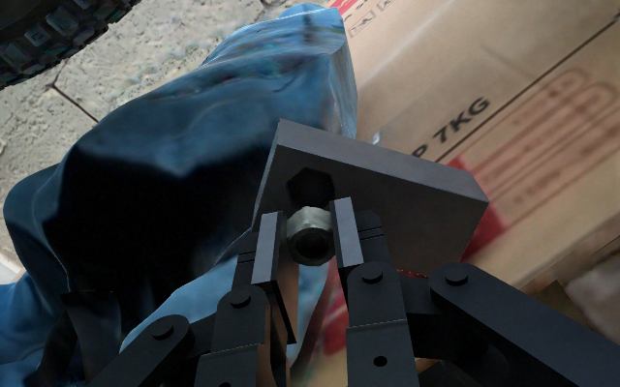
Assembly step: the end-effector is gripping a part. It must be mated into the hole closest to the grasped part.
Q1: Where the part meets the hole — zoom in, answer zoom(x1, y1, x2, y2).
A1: zoom(240, 110, 390, 260)
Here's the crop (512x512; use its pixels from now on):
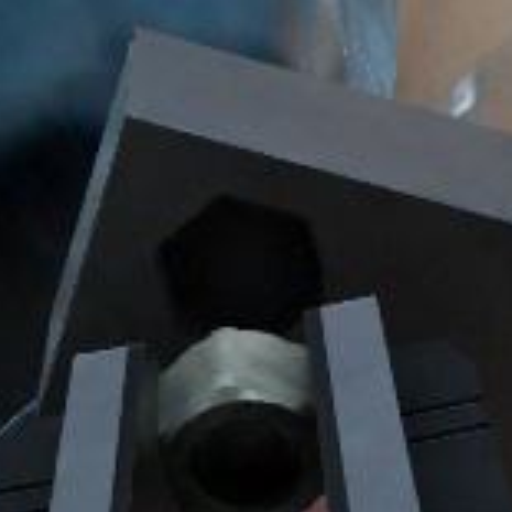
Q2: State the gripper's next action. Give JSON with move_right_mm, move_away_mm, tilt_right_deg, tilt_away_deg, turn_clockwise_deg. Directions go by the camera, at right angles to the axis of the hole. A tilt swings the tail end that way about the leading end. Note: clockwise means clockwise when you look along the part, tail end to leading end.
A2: {"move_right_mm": 0.2, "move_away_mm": 1.9, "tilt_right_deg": -1, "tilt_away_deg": -4, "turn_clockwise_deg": 0}
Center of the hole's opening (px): [240, 276]
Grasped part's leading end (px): [242, 396]
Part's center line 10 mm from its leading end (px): [246, 461]
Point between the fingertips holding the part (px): [251, 451]
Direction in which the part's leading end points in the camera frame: [-0.03, -0.52, 0.85]
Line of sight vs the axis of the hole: 27.0 deg
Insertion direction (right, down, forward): [-0.02, -0.46, 0.89]
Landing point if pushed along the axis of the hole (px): [237, 260]
